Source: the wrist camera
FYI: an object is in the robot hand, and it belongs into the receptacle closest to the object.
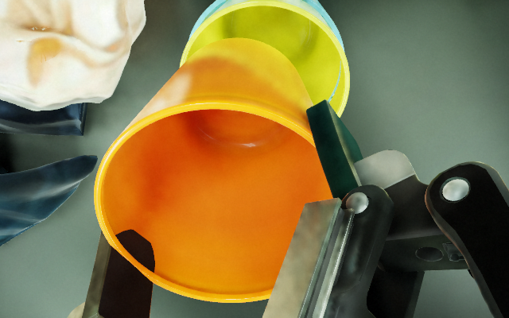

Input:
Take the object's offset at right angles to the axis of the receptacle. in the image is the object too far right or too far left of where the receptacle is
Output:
too far left
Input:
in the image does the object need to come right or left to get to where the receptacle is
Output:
right
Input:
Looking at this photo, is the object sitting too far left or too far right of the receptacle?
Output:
It's sitting too far left.
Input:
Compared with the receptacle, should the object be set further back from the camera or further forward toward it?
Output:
Further forward
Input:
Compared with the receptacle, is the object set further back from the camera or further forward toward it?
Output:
Further back
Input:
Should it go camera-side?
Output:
Yes.
